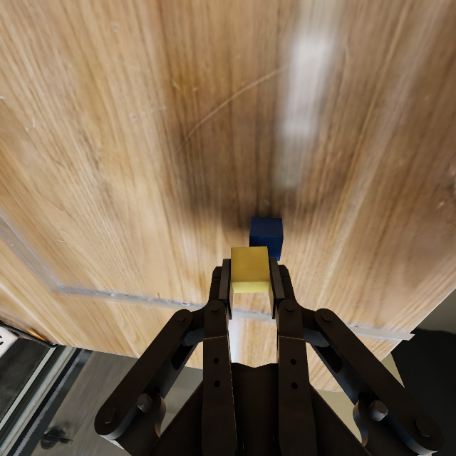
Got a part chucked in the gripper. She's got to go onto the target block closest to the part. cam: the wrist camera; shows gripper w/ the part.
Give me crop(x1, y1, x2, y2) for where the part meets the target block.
crop(200, 210, 310, 320)
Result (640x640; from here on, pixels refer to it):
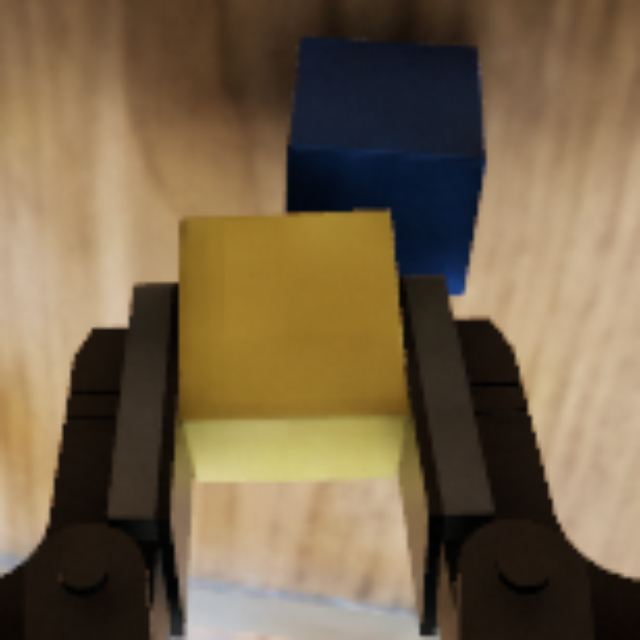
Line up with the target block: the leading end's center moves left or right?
right
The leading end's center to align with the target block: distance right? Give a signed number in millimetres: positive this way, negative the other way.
11.9
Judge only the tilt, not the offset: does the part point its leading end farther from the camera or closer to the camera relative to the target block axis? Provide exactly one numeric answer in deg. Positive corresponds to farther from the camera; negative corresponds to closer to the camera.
-20.0
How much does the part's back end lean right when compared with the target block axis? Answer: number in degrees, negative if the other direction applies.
7.1
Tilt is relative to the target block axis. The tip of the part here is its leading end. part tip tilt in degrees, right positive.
-7.1
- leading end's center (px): (285, 256)
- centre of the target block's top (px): (378, 225)
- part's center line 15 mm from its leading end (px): (290, 366)
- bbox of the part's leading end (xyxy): [178, 208, 390, 298]
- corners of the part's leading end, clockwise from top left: (178, 215), (390, 208), (380, 293), (194, 298)
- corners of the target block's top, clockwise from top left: (285, 145), (489, 160), (465, 300), (280, 283)
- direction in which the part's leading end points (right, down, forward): [0.01, -0.85, 0.53]
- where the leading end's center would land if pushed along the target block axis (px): (289, 221)
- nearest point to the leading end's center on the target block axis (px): (377, 261)
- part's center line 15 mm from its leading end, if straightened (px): (276, 344)
